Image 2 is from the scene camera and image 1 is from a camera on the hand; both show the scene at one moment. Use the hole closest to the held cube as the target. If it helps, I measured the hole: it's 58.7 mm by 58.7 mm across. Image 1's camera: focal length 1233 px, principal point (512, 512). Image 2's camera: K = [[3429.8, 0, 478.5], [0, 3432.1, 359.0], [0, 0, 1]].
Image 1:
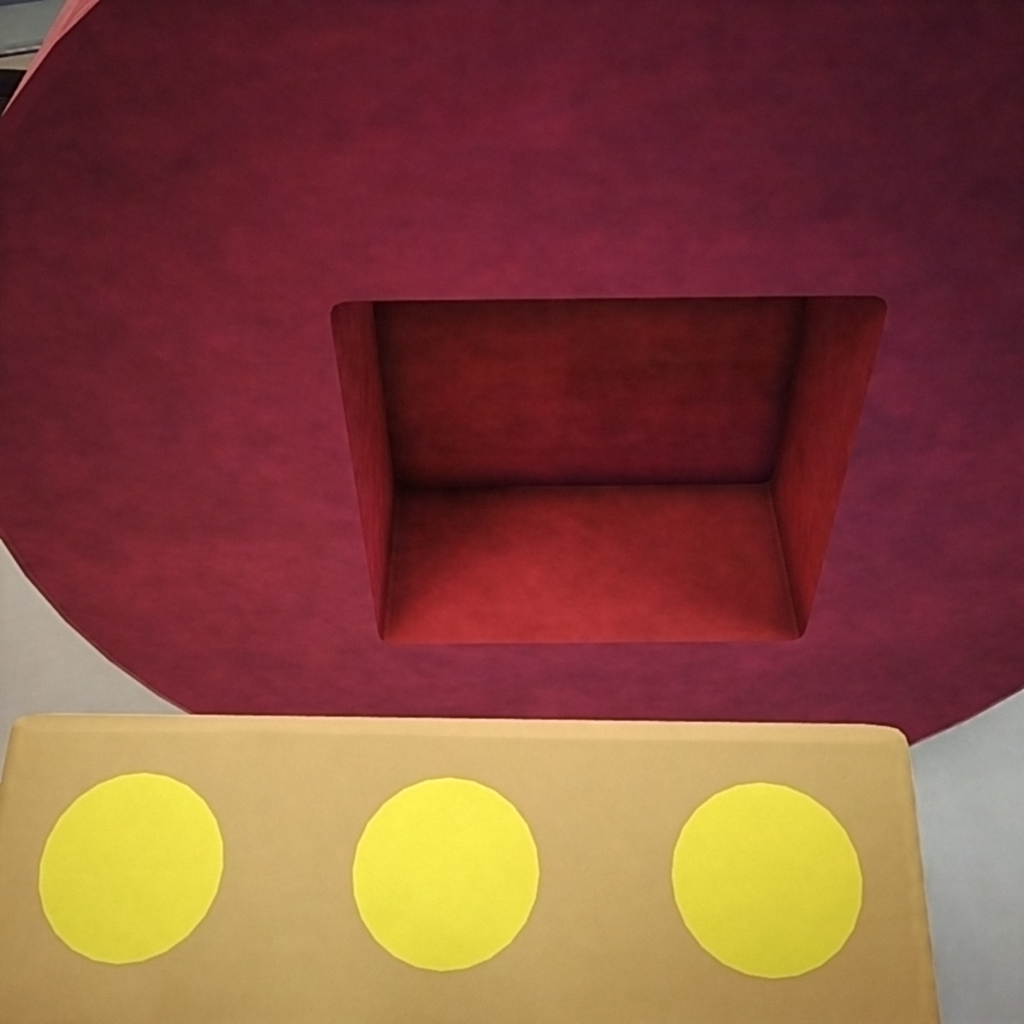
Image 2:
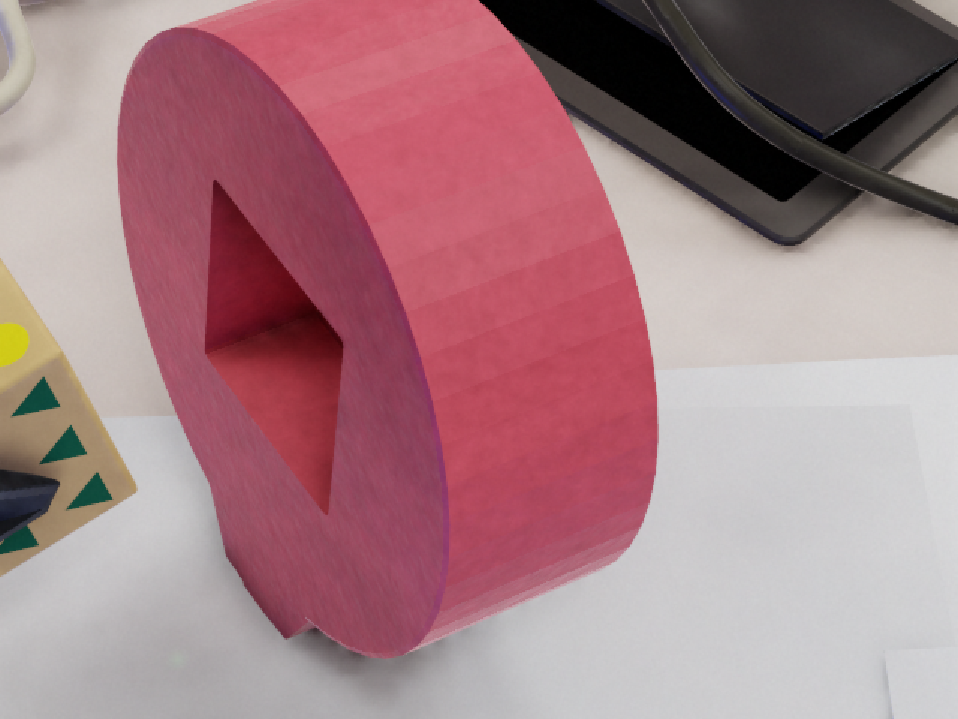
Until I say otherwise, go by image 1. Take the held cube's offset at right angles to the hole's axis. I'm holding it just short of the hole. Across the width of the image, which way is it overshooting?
To the left.
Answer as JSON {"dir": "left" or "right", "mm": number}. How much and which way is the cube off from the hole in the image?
{"dir": "left", "mm": 12.6}
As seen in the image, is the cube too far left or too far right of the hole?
Too far left
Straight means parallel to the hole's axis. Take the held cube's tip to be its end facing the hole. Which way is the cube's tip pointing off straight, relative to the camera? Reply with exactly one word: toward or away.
toward
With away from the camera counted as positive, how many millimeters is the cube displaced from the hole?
-15.4 mm
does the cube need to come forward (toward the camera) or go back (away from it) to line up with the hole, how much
back, 15.4 mm
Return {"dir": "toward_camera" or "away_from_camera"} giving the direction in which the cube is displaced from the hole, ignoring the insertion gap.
{"dir": "toward_camera"}
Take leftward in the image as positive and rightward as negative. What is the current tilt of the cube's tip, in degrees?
-2°
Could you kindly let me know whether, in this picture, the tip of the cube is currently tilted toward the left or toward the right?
The tip is tilted toward the right.
